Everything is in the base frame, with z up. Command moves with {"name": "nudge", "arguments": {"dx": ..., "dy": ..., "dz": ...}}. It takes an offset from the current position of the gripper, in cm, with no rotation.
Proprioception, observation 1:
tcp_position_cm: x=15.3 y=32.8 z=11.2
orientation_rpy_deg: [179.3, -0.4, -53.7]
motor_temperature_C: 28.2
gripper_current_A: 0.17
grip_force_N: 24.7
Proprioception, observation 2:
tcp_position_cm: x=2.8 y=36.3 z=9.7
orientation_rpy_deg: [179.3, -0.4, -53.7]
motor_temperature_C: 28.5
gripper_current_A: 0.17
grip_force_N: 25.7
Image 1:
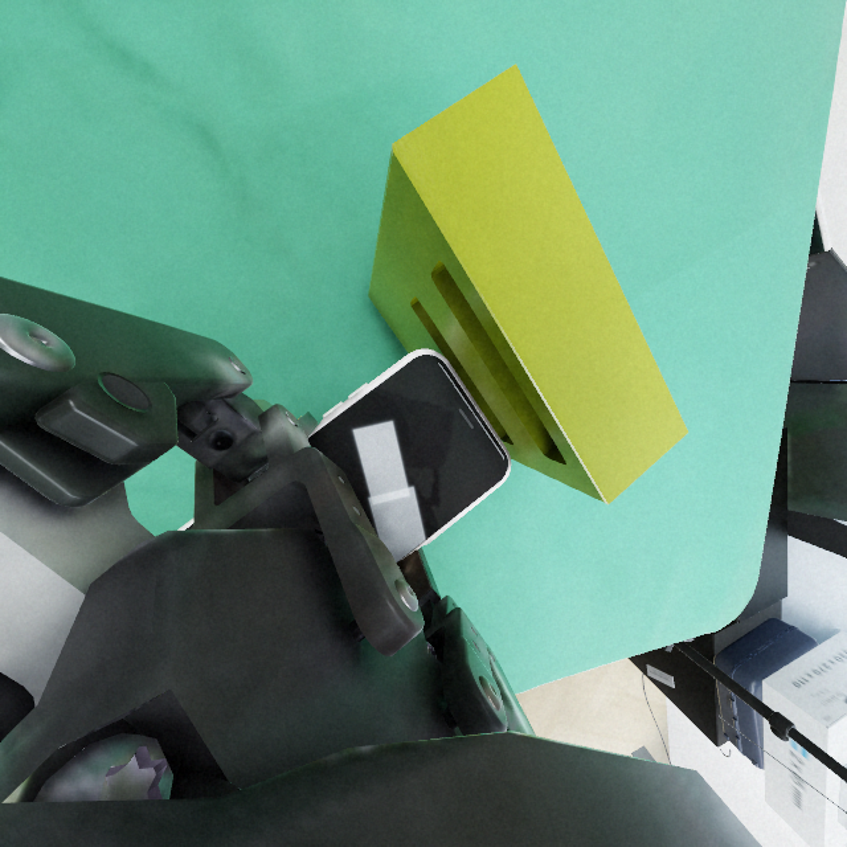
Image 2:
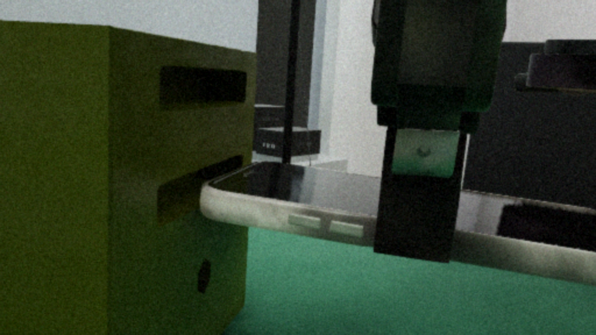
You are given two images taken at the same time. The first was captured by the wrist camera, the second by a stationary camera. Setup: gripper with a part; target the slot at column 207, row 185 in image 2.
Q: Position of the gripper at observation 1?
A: x=15.3 y=32.8 z=11.2
